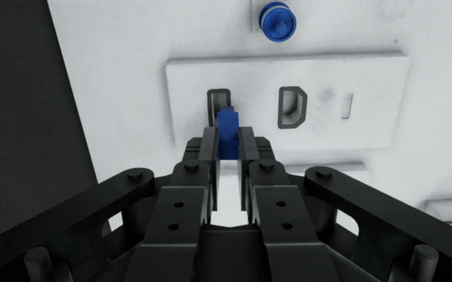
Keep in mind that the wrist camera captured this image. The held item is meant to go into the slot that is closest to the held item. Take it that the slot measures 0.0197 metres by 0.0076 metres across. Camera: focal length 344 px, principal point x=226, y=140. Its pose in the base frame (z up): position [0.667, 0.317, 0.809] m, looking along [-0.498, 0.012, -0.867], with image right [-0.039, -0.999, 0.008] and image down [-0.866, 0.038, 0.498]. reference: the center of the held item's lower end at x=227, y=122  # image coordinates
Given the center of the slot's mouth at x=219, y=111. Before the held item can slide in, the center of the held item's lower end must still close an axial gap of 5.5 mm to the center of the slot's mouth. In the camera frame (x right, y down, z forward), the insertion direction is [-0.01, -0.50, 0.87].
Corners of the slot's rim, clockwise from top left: x=211, y=93, x=226, y=92, x=227, y=127, x=213, y=128
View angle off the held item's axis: 27°
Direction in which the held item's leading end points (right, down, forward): [-0.02, -0.50, 0.87]
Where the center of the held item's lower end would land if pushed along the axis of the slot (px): x=227, y=117
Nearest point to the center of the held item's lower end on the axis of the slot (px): x=219, y=115
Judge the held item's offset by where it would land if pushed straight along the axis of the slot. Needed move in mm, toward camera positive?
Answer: 4 mm
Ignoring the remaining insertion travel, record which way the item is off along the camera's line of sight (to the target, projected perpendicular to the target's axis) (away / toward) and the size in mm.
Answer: Away, 4 mm
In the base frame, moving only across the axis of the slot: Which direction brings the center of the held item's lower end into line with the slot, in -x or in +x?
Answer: +x
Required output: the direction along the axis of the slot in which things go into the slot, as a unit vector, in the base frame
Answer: [0.00, 0.00, -1.00]
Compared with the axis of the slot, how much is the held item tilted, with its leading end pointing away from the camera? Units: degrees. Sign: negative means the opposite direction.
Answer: 0
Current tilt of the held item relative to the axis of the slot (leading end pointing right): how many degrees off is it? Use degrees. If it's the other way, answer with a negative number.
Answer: -1
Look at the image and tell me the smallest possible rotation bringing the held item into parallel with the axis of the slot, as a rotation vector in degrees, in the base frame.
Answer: [-1, 0, 0]
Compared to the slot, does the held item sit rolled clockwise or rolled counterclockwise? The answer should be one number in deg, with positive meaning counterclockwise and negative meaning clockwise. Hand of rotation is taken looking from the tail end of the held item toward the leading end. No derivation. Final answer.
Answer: -2
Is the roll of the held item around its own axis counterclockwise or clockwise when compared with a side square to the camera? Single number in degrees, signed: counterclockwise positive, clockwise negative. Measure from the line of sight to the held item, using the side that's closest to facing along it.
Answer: -3
